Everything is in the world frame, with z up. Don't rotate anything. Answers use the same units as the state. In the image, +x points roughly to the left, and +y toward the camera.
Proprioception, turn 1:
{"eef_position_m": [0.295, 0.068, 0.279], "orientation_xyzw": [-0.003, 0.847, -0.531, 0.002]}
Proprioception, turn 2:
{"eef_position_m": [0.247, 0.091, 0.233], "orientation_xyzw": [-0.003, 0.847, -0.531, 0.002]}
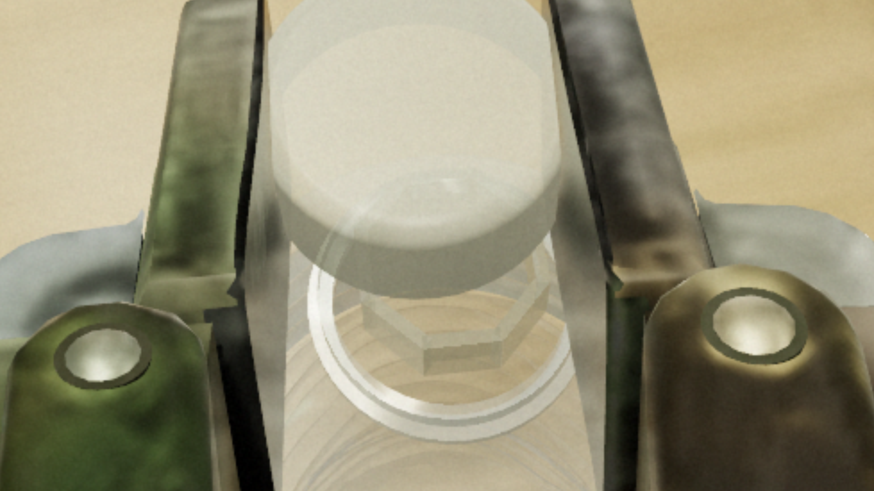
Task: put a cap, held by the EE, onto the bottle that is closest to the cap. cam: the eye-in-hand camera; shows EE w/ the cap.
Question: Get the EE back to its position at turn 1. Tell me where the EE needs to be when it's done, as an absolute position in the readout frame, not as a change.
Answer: [0.295, 0.068, 0.279]

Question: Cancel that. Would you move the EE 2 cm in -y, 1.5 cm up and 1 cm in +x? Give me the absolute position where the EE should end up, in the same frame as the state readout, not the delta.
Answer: [0.257, 0.071, 0.248]
